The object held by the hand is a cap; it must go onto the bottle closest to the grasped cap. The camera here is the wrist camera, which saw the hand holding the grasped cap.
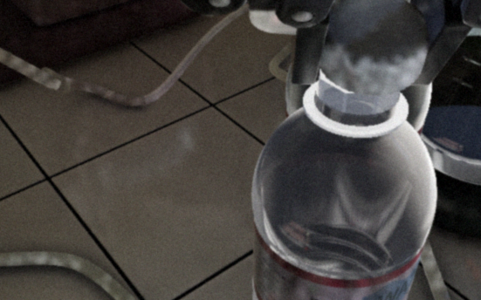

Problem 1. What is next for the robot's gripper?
Tilt the cap's back end 3 degrees to the left and 14 degrees further from the camera, pivoting on its bottom. Shift the cap 2 mm to the left and 2 mm further from the camera. Then push it straight on.
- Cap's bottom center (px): (368, 56)
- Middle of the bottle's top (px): (359, 71)
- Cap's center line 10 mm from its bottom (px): (375, 28)
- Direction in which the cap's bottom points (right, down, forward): [0.00, 0.54, 0.84]
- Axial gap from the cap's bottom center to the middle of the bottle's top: 6 mm
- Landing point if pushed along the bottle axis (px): (365, 75)
